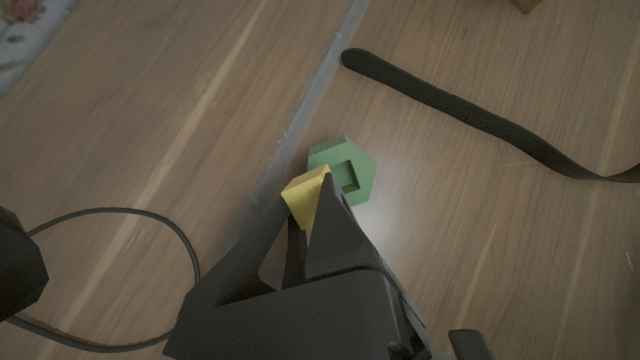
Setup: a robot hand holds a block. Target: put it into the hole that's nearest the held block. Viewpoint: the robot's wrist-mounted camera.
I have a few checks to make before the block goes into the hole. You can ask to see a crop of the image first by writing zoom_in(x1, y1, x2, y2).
zoom_in(230, 120, 380, 270)
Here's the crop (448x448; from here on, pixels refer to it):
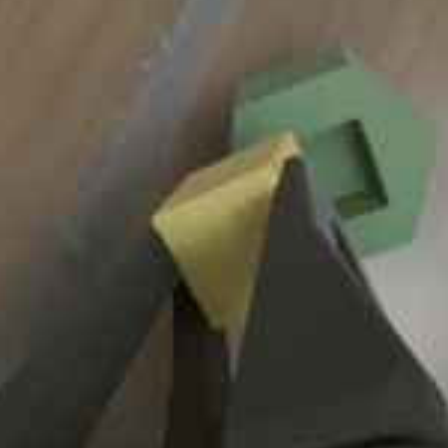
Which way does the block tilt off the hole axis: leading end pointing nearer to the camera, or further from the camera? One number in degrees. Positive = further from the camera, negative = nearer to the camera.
5
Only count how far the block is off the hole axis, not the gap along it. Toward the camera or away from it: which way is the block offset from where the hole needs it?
Toward
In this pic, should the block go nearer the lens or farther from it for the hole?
Farther
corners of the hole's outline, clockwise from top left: (260, 152), (358, 116), (390, 205), (297, 237)
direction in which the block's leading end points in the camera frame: [0.17, -0.32, 0.93]
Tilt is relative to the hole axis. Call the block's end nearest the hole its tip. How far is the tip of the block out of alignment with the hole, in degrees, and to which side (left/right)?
9 degrees, right
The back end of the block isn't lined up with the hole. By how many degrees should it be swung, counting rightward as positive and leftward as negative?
+9°
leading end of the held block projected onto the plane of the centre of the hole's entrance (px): (267, 153)
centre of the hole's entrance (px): (326, 179)
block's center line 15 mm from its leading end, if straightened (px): (262, 234)
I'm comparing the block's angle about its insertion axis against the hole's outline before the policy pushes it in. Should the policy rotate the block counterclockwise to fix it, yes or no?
No.
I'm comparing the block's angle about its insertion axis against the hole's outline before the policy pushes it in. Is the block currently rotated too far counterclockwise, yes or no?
Yes.
